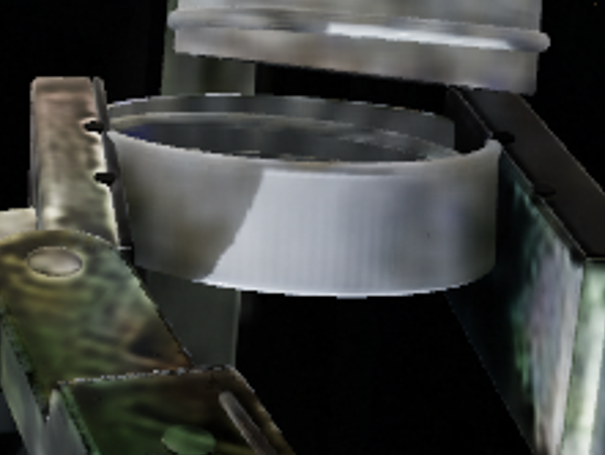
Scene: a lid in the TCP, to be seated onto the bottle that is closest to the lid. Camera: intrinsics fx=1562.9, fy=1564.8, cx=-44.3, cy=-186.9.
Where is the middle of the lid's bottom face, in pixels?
(288,125)
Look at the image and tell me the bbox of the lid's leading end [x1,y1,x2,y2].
[87, 94, 499, 165]
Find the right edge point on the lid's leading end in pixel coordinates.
(499,138)
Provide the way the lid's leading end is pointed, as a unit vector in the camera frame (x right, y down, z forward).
[0.02, -1.00, 0.03]
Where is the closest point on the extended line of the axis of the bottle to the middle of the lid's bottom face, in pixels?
(344,132)
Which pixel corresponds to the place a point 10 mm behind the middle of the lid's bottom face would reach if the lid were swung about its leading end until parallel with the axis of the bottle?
(279,228)
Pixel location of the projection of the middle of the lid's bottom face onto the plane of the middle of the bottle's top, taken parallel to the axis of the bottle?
(293,66)
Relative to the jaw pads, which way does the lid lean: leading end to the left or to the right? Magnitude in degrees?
0°
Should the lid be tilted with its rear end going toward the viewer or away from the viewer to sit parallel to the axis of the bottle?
Toward
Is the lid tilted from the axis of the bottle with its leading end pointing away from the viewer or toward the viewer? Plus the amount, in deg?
8° toward
